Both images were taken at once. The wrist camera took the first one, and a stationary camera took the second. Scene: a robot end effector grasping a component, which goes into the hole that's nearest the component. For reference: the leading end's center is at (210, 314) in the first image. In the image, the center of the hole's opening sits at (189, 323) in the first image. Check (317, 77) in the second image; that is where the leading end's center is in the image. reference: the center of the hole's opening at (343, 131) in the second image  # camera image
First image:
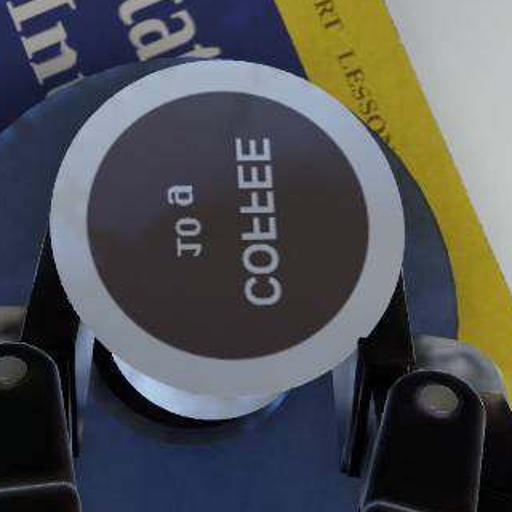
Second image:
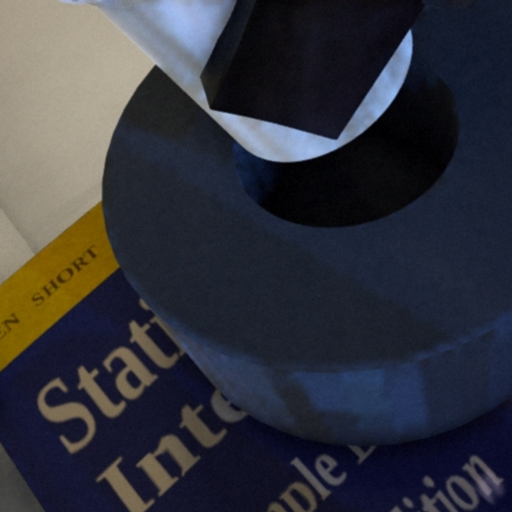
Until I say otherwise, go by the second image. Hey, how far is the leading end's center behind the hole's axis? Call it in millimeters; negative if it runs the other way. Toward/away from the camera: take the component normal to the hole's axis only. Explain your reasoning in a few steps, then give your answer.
Leading end at (317, 77), hole at (343, 131)
Gap along the axis ≈ 12.0 mm
Pushed straight in, it lands at (328, 121)
Its miss has a component of 13.4 px away from the viewer
Scale that way ≈ 3.81 px/mm
Offset = 13.4 / 3.81 = 3.5 mm
Answer: 3.5
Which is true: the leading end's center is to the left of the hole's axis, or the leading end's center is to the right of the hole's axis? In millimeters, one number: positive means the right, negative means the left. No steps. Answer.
-2.4
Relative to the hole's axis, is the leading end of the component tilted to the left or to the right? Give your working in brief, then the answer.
Leading end at (317, 77)
10 mm back along its center line: (292, 41)
If it were straight, that would be at (307, 35)
The difference has a component of 16.0 px to the left
At about 5.8 px/mm, that's 16.0 / 5.8 = 2.8 mm
Its back end leans asin(2.8 / 10) = 16° that way, so its leading end points to the right
Answer: right
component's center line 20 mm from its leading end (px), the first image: (217, 280)
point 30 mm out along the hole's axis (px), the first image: (186, 325)
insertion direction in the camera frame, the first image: [0.00, 0.04, 1.00]
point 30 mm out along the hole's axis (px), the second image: (315, 6)
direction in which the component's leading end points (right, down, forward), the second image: [0.45, 0.40, 0.80]
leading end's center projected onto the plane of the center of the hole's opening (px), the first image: (210, 314)
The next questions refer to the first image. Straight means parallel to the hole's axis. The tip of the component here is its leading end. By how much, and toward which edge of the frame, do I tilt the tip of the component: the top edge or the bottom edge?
16° toward the top edge
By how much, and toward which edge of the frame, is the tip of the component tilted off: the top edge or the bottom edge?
16° toward the bottom edge
